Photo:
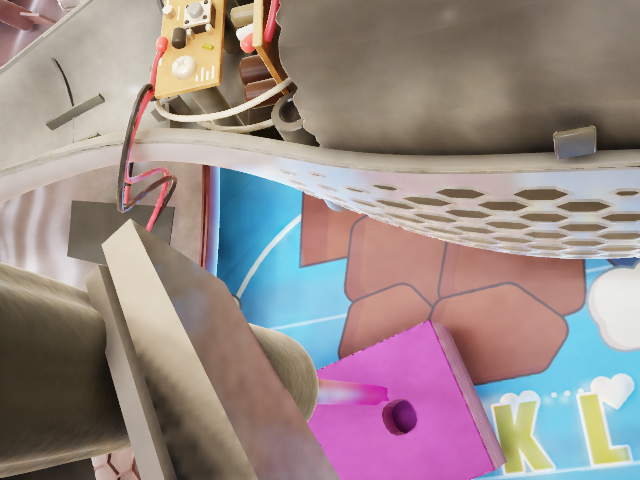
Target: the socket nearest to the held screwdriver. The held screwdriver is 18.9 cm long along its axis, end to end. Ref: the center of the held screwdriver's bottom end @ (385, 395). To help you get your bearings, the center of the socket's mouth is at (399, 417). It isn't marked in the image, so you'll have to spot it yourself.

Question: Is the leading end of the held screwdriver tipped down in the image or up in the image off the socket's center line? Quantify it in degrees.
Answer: 1° down
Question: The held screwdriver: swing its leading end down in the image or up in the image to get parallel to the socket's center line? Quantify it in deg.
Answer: 1° up
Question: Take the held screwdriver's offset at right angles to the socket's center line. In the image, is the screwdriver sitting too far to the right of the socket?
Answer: No
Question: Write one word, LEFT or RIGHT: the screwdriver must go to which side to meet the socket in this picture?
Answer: RIGHT
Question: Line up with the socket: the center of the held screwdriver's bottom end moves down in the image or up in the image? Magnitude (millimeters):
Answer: 5 mm down
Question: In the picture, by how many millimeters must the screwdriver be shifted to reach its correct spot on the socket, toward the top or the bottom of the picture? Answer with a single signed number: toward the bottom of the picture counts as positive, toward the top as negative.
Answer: +5 mm
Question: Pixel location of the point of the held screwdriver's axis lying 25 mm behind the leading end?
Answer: (357, 393)
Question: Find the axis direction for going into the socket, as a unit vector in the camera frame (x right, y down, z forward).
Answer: [0.34, 0.19, 0.92]
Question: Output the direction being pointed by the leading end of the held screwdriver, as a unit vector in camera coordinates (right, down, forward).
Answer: [0.34, 0.21, 0.92]
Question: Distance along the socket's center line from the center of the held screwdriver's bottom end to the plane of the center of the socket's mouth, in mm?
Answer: Unclear from nearly end-on: about 0 to 15 mm. A side view would settle it.
